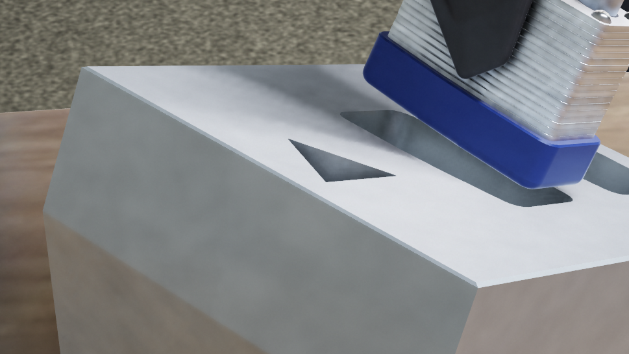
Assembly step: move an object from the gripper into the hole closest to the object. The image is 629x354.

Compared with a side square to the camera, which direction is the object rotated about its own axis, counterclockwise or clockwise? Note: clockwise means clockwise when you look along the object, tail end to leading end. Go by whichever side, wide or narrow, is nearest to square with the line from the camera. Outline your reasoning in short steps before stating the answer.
Across its leading end, its midline runs from (384, 76) to (556, 190)
Square to the camera, that would run from (363, 83) to (573, 180)
So it's rolled about 28° clockwise
Answer: clockwise

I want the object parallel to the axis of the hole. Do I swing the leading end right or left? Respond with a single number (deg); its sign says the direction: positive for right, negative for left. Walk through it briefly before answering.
Leading end at (467, 131)
10 mm back along its center line: (486, 92)
If it were straight, that would be at (481, 89)
The difference has a component of 5.0 px right
At about 4.55 px/mm, that's 5.0 / 4.55 = 1.1 mm
Its tail end leans asin(1.1 / 10) = 6° that way, so its leading end points left
Answer: 6

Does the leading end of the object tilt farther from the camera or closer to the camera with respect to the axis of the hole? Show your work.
Leading end at (467, 131)
10 mm back along its center line: (486, 92)
If it were straight, that would be at (481, 89)
The difference has a component of 0.5 px closer to the camera
At about 0.99 px/mm, that's 0.5 / 0.99 = 0.5 mm
Its tail end leans asin(0.5 / 10) = 3° that way, so its leading end points farther from the camera
Answer: farther

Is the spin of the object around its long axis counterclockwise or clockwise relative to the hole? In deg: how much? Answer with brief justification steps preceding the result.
Across its leading end, its midline runs from (384, 76) to (556, 190)
Matched to the hole, that would run from (385, 76) to (555, 190)
So it's rolled about 1° counterclockwise
Answer: counterclockwise, 1°
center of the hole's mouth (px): (454, 156)
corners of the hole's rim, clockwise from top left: (329, 112), (401, 109), (582, 200), (514, 208)
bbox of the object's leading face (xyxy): [350, 75, 586, 194]
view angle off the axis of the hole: 75°
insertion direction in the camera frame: [-0.29, 0.92, 0.28]
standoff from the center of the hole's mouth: 5.9 mm
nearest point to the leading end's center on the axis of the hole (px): (463, 131)
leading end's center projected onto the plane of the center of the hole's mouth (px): (459, 155)
